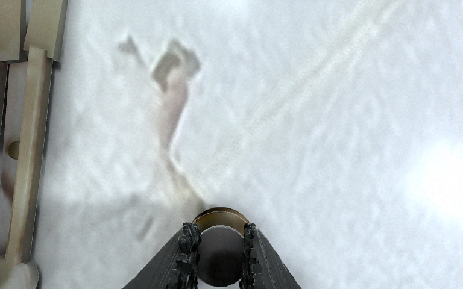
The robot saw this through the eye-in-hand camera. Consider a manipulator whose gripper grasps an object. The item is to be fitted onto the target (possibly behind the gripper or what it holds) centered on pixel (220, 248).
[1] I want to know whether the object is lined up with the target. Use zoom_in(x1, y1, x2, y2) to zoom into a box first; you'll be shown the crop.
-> zoom_in(170, 159, 300, 289)
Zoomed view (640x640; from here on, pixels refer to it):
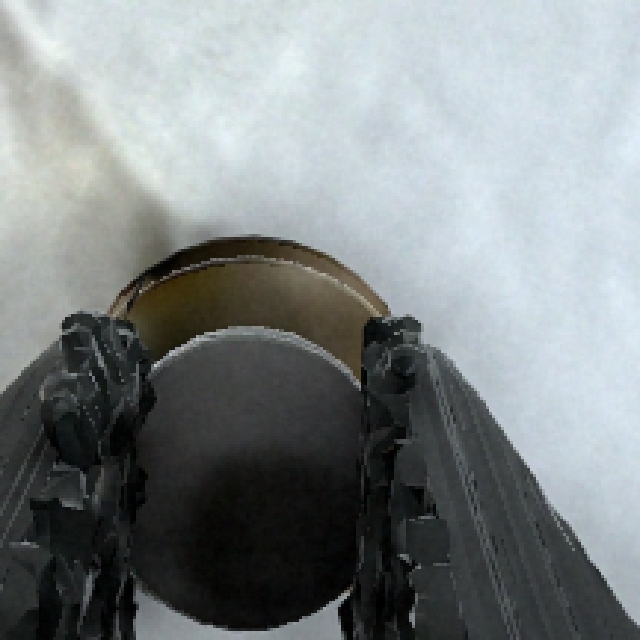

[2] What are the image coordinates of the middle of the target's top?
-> (246, 442)

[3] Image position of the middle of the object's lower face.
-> (248, 467)

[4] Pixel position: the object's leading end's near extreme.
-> (254, 325)

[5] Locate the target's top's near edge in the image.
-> (254, 257)

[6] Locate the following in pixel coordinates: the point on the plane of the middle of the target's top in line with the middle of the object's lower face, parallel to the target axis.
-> (249, 440)

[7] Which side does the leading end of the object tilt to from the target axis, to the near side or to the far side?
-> Far side

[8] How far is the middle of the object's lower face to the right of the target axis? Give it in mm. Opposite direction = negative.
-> 0.2

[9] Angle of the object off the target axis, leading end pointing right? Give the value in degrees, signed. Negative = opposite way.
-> 1
